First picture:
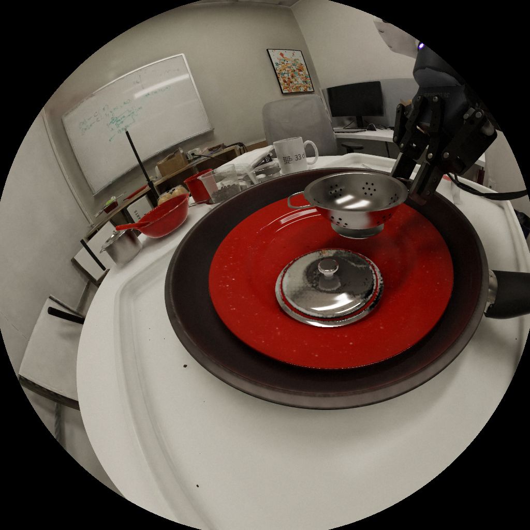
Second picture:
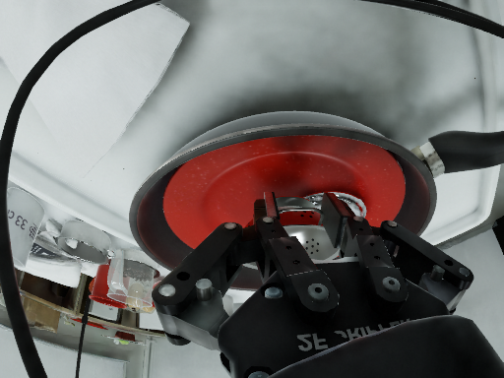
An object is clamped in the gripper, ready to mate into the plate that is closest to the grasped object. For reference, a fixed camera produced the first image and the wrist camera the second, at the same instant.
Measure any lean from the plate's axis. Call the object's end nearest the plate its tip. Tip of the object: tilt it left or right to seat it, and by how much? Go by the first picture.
Left by 2°

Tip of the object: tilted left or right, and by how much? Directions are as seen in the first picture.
Right by 2°

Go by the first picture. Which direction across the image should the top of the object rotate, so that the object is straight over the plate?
Right

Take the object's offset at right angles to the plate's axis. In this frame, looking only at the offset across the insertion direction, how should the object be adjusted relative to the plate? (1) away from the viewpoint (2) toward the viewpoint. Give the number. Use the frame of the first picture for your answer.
2

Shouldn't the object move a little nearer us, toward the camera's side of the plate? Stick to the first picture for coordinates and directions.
Yes

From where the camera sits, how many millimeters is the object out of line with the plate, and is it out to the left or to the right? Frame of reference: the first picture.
30 mm, to the right

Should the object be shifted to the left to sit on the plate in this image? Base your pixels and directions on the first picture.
Yes

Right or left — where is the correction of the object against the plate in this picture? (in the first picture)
Left
